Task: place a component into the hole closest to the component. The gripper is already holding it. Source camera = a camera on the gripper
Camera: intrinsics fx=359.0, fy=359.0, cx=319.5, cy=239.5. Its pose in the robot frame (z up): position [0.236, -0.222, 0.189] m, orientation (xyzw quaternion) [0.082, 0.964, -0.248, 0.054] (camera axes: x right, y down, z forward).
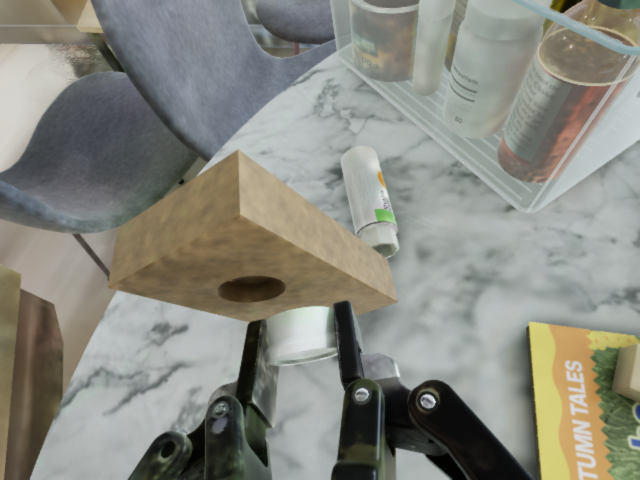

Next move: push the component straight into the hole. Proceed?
No. Tilt the component's tail end 3° to the left and 4° nearer to the camera, pivoting on its leading end. Shift the component 20 mm to the left and 6 mm further from the camera. Then slide it straight in.
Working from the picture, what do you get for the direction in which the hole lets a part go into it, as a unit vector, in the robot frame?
[0.00, -1.00, 0.00]
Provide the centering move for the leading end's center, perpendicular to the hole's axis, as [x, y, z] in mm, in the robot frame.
[21.0, 0.0, -1.1]
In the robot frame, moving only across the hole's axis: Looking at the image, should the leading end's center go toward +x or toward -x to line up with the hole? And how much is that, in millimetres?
21 mm +x
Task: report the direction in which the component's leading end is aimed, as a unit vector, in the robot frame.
[0.03, -1.00, 0.08]
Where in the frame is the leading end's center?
(300, 316)
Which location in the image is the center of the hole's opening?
(252, 290)
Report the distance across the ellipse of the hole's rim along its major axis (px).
69
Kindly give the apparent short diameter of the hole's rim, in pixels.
26
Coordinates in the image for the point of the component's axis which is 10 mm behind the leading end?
(304, 340)
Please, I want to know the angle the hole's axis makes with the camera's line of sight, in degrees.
68
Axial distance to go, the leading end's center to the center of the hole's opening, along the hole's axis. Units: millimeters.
16 mm
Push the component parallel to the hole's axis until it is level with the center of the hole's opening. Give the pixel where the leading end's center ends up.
(296, 281)
